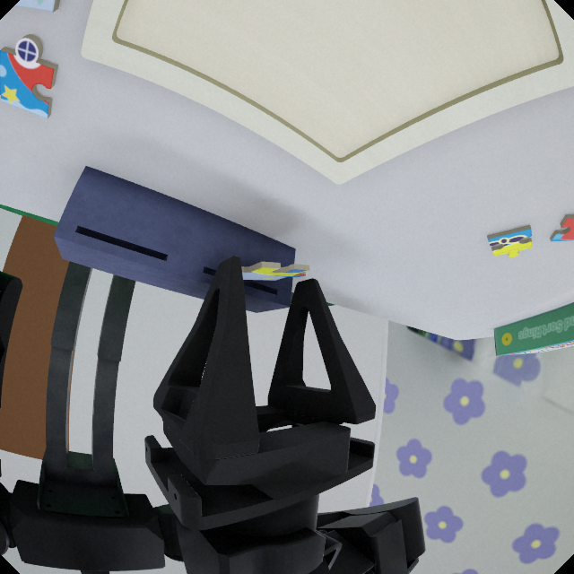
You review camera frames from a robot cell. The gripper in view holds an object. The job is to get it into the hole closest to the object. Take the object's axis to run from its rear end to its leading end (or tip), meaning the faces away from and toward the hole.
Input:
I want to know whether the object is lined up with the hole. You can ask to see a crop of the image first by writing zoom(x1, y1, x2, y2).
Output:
zoom(170, 200, 310, 340)
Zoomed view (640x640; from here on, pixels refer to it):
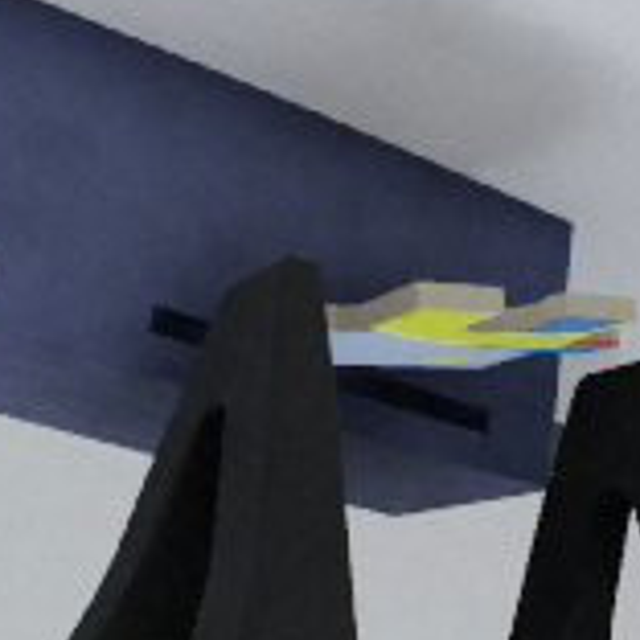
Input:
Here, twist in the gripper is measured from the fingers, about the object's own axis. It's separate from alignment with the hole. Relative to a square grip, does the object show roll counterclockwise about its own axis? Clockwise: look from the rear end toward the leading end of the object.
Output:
Yes
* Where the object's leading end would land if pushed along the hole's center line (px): (356, 365)
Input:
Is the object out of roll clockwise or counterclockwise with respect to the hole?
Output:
Counterclockwise
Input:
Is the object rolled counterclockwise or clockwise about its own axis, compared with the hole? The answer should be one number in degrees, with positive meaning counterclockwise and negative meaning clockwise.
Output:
+15.0
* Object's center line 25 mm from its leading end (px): (514, 309)
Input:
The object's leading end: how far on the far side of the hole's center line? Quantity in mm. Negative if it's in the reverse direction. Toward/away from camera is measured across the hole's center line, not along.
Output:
+3.8
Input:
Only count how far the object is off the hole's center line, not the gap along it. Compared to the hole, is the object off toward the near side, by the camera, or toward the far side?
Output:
Toward the far side, 3.8 mm.
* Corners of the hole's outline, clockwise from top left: (154, 304), (490, 410), (487, 434), (148, 331)
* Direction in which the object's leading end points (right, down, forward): [-0.64, 0.16, 0.75]
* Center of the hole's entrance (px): (331, 374)
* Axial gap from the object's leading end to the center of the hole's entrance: 6.5 mm
